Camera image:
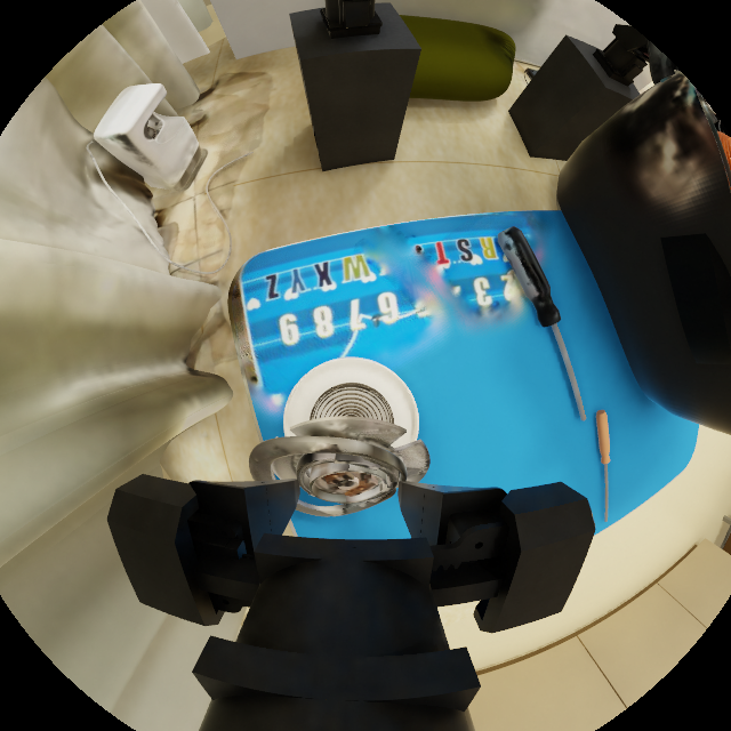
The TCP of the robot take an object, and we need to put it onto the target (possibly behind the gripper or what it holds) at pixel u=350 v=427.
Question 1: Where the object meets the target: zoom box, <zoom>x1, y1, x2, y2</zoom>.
<zoom>220, 300, 530, 610</zoom>
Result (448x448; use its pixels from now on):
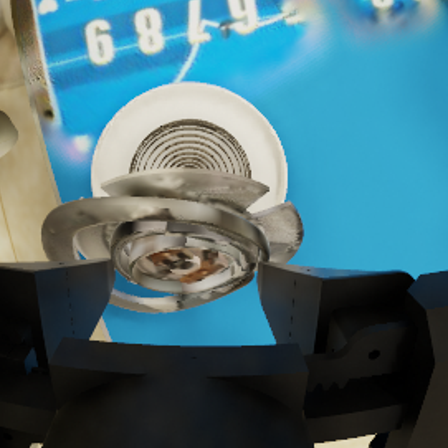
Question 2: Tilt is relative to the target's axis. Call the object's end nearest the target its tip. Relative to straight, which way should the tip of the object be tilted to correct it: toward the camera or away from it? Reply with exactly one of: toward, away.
away
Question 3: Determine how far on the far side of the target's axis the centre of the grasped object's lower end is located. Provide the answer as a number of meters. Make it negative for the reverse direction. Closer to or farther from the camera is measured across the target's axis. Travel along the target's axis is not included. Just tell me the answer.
+0.0098
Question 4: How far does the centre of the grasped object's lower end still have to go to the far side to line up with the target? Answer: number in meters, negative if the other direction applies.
-0.0098
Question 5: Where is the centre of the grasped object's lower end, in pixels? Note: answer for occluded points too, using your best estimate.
(185,241)
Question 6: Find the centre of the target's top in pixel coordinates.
(188,183)
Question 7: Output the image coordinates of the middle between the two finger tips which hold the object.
(190,269)
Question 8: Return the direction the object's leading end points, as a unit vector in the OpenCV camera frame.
[-0.01, -0.65, 0.76]
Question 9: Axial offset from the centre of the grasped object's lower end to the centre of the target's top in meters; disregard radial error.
Unclear from this far: roughly 0.0400 to 0.0640 m. A closer look would help.
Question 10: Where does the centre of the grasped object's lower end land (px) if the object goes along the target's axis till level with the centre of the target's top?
(187,200)
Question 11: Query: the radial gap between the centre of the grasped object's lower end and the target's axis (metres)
0.0098 m
